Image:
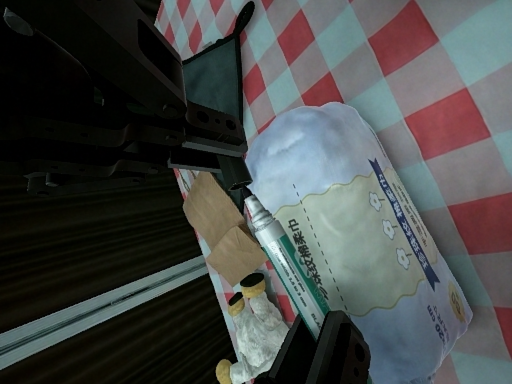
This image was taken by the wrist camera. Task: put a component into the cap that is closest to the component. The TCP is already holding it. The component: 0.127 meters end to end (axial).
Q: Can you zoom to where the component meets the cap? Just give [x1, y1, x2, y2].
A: [200, 150, 300, 250]
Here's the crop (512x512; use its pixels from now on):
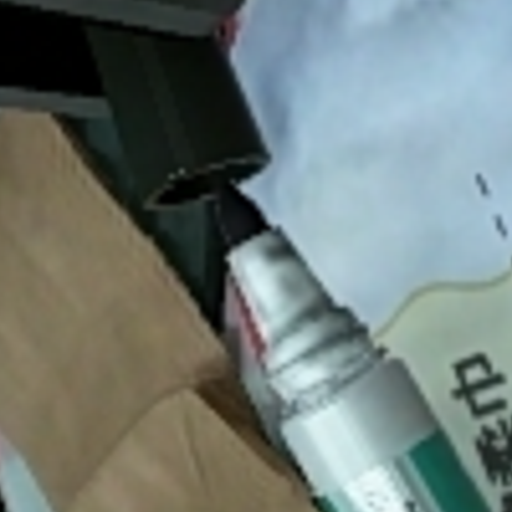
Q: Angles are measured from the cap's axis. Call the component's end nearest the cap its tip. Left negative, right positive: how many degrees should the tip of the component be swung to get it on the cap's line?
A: 9°
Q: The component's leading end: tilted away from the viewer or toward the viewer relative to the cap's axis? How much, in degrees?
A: toward, 1°
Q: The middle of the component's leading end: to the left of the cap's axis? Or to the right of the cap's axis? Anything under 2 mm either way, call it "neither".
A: neither
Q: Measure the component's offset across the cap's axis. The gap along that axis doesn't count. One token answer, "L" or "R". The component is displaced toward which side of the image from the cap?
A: R
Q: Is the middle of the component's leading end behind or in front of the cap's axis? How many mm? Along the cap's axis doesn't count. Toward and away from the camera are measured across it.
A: Hard to tell from this view: somewhere between 9.0 mm in front and 3.0 mm behind. A closer look or another angle would help.
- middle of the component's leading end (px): (221, 185)
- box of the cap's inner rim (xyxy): [156, 161, 258, 205]
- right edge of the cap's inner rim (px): (258, 164)
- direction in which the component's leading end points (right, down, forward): [-0.50, -0.85, 0.14]
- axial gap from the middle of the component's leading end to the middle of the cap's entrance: 1.5 mm
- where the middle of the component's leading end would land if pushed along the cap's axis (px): (216, 173)
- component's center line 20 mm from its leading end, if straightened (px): (283, 349)
